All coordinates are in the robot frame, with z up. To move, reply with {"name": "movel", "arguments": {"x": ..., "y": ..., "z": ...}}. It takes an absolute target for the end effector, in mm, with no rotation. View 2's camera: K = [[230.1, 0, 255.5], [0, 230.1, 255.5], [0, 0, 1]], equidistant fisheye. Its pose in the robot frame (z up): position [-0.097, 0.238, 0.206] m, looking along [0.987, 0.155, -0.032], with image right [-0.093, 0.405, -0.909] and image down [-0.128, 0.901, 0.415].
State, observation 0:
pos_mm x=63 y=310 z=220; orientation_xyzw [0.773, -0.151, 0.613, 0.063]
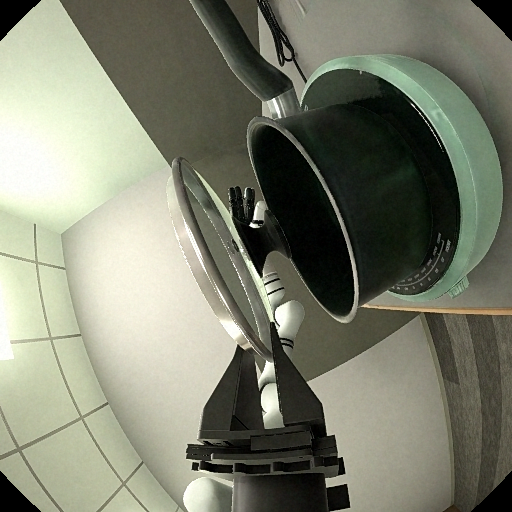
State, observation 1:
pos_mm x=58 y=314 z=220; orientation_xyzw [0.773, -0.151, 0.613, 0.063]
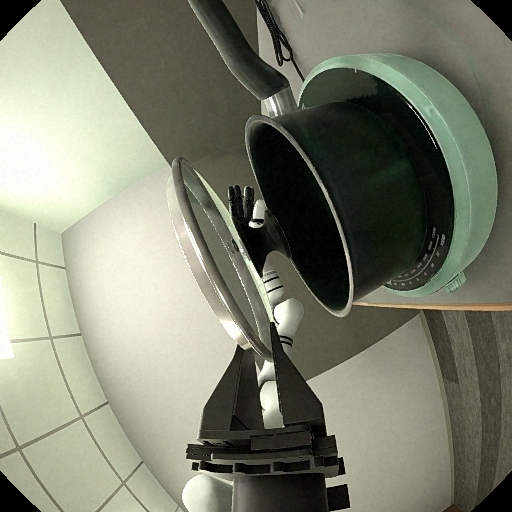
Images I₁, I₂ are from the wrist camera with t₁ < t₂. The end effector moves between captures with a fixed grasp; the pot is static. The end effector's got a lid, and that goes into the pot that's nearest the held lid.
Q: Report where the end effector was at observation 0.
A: x=63 y=310 z=220
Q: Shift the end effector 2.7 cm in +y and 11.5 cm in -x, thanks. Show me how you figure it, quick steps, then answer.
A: Now at x=58 y=314 z=220
Move by x=-115 y=27 z=0
x: 58 - 115 = -57
y: 314 + 27 = 341
z: 220 + 0 = 220
Final answer: {"name": "movel", "arguments": {"x": -57, "y": 341, "z": 220}}
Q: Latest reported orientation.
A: [0.773, -0.151, 0.613, 0.063]
